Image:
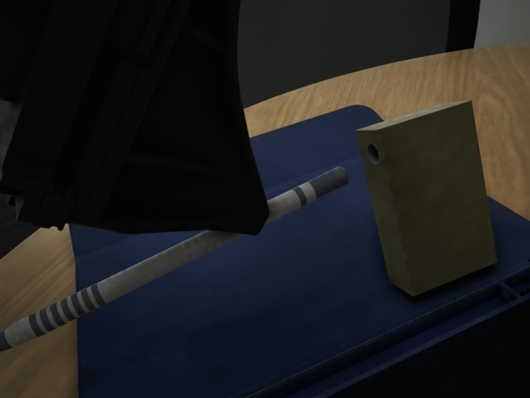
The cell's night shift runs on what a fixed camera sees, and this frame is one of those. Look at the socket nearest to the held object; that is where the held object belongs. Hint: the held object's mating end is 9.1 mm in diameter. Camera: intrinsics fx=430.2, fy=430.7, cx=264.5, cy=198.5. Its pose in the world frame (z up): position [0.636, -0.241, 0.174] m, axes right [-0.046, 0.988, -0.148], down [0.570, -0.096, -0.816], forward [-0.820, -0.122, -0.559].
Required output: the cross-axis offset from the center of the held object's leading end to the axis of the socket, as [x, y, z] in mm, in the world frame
[0.9, 0.4, 6.8]
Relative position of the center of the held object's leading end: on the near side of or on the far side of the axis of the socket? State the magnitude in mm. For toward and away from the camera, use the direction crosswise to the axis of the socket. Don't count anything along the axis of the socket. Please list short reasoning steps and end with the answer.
Leading end at (344, 174), socket at (373, 153)
Gap along the axis ≈ 14.7 mm
Pushed straight in, it lands at (372, 165)
Its miss has a component of 4.6 px to the far side
Scale that way ≈ 0.99 px/mm
Offset = 4.6 / 0.99 = 4.6 mm
So: 4.6 mm to the far side
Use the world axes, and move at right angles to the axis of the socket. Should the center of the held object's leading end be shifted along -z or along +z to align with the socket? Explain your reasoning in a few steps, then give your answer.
Move toward the bottom of the picture ≈ -5.1 mm, along [0.52, 0.22, -0.83]
Move to the far side ≈ -4.6 mm, along [-0.76, -0.32, -0.56]
z: -5.1 × -0.83 + -4.6 × -0.56 = 6.8 mm
So: +z
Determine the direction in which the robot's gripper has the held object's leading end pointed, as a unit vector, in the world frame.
[-0.48, 0.87, 0.08]
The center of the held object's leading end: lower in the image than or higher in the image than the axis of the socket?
lower
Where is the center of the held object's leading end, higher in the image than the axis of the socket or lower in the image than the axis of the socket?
lower
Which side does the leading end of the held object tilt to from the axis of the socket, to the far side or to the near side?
far side
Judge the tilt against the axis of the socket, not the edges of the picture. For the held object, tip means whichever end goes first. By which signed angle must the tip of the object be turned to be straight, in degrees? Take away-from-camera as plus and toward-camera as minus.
-3°
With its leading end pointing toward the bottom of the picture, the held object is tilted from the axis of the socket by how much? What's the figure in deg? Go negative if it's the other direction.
-7
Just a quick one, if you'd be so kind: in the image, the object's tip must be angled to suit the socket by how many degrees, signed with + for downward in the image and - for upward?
+7°
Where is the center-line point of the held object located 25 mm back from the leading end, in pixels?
(297, 197)
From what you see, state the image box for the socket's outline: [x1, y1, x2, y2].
[367, 143, 378, 164]
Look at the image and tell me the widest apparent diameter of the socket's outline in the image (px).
21
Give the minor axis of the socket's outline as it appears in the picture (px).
10
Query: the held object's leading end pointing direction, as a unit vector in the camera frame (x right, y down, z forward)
[0.88, -0.42, 0.24]
